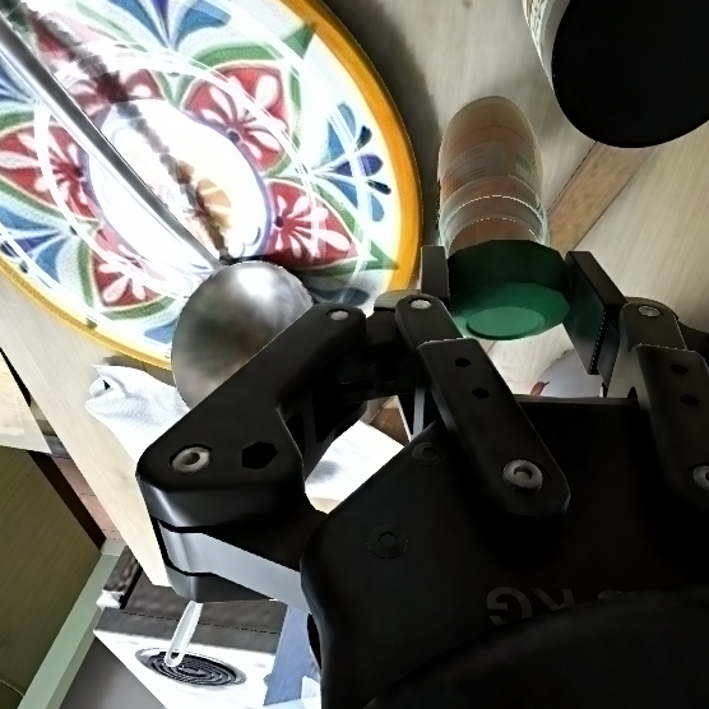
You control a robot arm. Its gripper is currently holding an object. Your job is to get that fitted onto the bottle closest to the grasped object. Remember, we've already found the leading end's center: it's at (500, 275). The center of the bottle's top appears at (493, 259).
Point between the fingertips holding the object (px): (500, 276)
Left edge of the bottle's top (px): (441, 263)
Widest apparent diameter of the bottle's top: 107 px
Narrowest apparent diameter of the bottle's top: 87 px
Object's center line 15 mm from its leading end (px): (503, 317)
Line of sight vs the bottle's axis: 34°
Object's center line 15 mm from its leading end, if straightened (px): (502, 304)
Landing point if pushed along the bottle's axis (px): (499, 259)
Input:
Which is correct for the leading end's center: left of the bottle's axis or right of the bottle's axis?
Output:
Right
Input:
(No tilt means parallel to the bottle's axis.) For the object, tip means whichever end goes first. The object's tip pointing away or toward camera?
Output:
toward
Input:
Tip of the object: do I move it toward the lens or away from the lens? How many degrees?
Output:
Away from the lens, 24°
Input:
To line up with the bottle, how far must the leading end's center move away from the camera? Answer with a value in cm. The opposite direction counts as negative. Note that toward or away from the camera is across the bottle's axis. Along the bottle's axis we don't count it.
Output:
0.0
